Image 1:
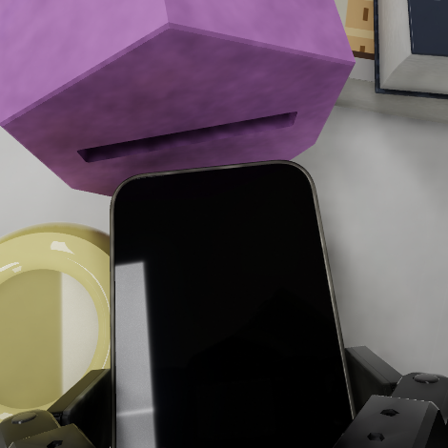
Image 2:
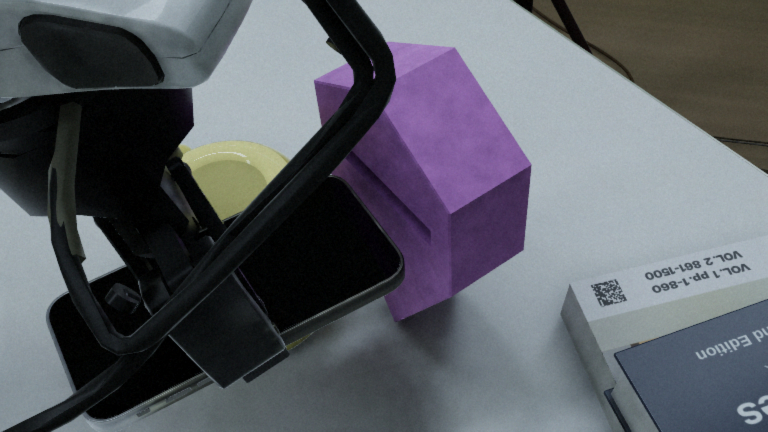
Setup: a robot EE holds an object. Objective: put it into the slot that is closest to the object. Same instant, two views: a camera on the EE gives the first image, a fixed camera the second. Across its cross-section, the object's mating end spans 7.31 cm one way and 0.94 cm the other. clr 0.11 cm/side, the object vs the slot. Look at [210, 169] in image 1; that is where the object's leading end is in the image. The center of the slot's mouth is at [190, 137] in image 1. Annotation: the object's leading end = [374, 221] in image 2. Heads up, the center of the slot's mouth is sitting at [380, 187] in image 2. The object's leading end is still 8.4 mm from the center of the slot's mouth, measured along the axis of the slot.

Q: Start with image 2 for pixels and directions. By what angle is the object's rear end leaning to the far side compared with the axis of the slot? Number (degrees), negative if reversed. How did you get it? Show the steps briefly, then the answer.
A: If it were straight, the object would be seen about 72° from end-on
It's seen about 75° from end-on
Its rear end leans 75 - 72 = 3° to the far side, so its leading end points to the near side
Final answer: 3
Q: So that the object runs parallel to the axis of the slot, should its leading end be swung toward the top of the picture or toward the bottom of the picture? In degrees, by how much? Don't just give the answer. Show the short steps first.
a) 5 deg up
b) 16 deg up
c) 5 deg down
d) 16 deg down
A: Leading end at [374, 221]
50 mm back along its center line: [277, 268]
If it were straight, that would be at [282, 276]
The difference has a component of 9.2 px toward the top of the picture
At about 2.25 px/mm, that's 9.2 / 2.25 = 4.1 mm
Its rear end leans asin(4.1 / 50) = 5° that way, so its leading end points toward the bottom of the picture
Final answer: a
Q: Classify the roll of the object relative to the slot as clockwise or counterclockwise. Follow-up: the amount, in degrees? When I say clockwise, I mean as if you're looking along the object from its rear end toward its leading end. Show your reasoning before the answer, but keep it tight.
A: Across its leading end, its midline runs from [343, 181] to [407, 264]
Matched to the slot, that would run from [343, 180] to [407, 265]
So it's rolled about 2° counterclockwise
Final answer: Counterclockwise, 2 deg
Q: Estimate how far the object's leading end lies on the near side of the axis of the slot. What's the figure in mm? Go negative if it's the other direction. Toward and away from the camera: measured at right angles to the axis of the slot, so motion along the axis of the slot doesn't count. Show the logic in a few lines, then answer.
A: Image 2: leading end at [374, 221], slot at [380, 187]
Image 1: leading end at [210, 169], slot at [190, 137]
Let g be the gap along the axis, d the offset away from image 2's camera, and s the offset downward in image 2
s ≈ 11.8 mm
In image 2 it looks 10.3 mm out along the axis: 0.94 g + 0.34 d - 0.01 s = 10.3
In image 1 it looks 5.3 mm across the axis (right is positive): -0.59 d + 0.81 s = 5.3
Solving: g = 8.5 mm, d = 7.2 mm
Final answer: -7.2
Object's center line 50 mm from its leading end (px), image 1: [223, 311]
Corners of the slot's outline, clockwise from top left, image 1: [75, 150], [298, 111], [292, 126], [86, 163]
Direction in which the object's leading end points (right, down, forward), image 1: [-0.10, -0.94, 0.34]
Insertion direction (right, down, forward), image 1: [-0.19, -0.92, 0.33]
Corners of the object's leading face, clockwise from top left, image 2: [342, 175], [407, 258], [408, 271], [344, 188]
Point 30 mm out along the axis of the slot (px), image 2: [326, 219]
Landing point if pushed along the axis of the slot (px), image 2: [389, 212]
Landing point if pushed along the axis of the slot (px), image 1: [206, 149]
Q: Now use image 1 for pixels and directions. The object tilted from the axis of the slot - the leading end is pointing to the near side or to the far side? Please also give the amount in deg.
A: 0 deg
